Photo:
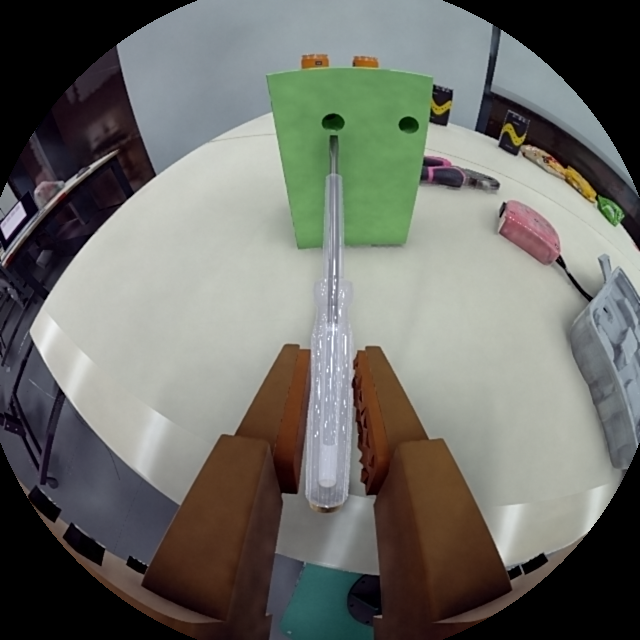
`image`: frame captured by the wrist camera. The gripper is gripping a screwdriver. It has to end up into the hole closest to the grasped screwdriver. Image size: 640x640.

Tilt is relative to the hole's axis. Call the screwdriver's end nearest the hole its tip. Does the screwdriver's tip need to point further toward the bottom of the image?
Yes
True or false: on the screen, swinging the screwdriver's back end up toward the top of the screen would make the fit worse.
False
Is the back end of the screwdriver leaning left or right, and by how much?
Left, 4°
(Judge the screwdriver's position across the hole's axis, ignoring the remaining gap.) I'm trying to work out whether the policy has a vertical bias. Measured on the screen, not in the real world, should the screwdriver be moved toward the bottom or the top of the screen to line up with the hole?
Top
